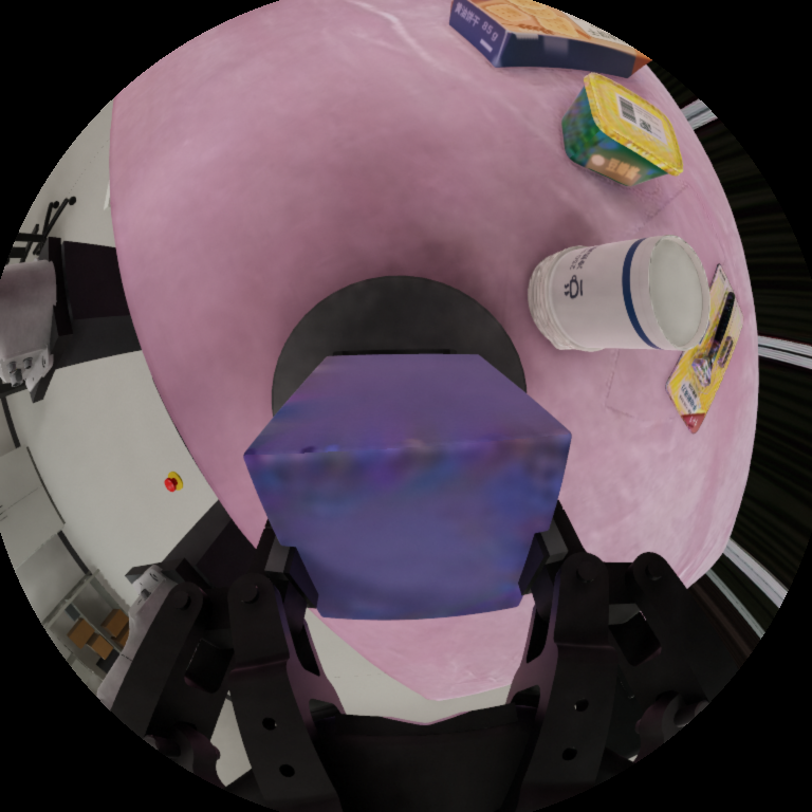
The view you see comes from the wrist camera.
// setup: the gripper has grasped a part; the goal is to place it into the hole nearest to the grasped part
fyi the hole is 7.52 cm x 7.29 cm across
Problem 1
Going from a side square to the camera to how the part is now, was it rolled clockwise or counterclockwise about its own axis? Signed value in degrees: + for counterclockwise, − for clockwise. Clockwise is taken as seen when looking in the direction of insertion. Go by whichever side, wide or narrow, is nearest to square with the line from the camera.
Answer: -1.4
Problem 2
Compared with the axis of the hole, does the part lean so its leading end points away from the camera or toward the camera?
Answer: toward
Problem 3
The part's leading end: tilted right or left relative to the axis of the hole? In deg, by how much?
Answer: left, 1.1°
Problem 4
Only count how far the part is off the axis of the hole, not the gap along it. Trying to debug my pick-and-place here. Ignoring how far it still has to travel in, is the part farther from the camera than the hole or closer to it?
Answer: Closer
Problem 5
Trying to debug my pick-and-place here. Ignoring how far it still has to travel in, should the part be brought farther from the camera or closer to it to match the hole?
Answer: Farther
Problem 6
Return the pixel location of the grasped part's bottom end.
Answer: (406, 429)
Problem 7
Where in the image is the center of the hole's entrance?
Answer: (398, 414)
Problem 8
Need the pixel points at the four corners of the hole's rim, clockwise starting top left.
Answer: (332, 351), (461, 349), (456, 470), (342, 471)
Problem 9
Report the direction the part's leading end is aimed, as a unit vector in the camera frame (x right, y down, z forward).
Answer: [-0.02, -0.37, 0.93]
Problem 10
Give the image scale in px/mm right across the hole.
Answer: 1.7
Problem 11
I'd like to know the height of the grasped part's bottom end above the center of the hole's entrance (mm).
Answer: 35 mm
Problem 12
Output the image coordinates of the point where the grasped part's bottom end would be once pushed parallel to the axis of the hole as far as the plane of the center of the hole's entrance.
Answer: (406, 409)
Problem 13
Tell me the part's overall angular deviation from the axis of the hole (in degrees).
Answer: 6.3°
